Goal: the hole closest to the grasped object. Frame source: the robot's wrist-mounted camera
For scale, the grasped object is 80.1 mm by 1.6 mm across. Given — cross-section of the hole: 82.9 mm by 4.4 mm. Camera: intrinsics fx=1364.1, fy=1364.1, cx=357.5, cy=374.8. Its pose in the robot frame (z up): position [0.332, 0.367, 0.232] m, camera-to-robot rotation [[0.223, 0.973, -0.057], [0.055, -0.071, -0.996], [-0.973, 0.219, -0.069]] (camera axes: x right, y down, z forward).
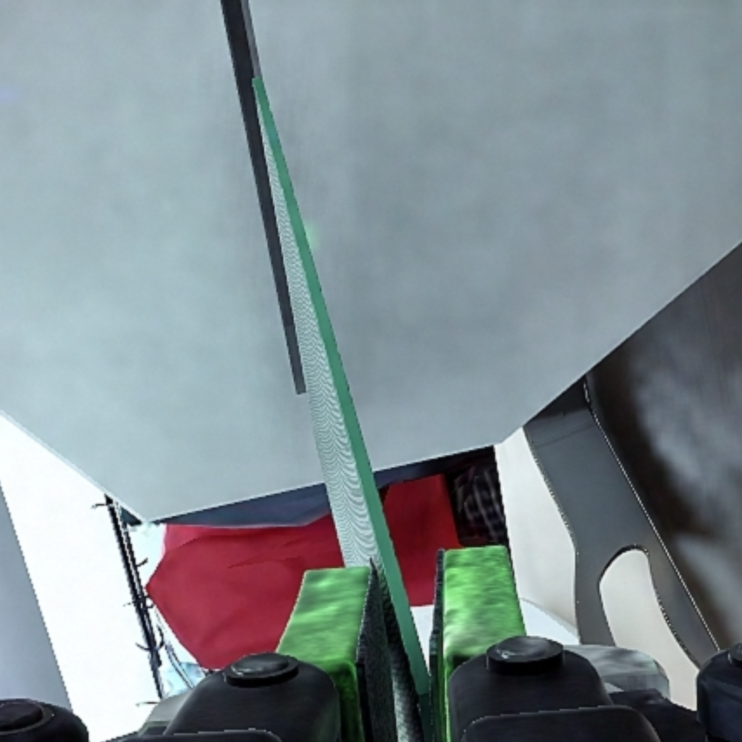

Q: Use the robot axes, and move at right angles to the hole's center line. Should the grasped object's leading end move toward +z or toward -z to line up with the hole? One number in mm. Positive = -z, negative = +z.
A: -0.4
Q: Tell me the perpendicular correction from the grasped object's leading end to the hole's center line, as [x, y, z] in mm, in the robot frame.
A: [-6.7, 5.8, 0.4]
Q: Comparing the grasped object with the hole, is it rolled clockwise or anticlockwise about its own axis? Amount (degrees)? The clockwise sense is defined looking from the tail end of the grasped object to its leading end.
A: 0 degrees
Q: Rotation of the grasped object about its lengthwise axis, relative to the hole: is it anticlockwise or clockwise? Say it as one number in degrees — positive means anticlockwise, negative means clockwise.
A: 0
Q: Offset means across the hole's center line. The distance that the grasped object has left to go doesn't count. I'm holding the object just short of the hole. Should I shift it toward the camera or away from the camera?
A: I should shift it toward the camera.
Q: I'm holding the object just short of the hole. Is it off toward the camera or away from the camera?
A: It's off away from the camera.
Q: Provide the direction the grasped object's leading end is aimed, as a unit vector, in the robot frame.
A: [-0.70, -0.71, -0.01]
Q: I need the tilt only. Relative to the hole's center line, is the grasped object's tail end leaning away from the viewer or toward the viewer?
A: Away
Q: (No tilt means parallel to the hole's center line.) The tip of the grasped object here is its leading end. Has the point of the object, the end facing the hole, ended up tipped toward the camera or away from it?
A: Toward the camera
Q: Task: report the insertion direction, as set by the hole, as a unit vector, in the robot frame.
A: [-0.65, -0.76, 0.00]
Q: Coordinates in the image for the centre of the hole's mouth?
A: (273, 211)
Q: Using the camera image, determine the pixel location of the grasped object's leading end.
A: (291, 278)
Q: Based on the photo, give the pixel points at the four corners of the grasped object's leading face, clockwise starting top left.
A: (251, 78), (261, 76), (322, 439), (315, 440)
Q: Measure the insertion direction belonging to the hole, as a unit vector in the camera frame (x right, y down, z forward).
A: [-0.19, -0.58, 0.79]
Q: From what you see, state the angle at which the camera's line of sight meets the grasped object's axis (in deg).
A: 37 degrees
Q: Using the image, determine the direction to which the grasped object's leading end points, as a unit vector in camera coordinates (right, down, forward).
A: [-0.18, -0.63, 0.75]
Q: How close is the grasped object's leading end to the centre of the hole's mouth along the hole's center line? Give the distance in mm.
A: 8.9 mm
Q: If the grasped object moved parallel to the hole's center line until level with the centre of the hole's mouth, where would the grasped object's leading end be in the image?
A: (284, 252)
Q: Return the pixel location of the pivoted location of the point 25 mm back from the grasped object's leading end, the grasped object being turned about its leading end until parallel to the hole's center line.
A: (314, 359)
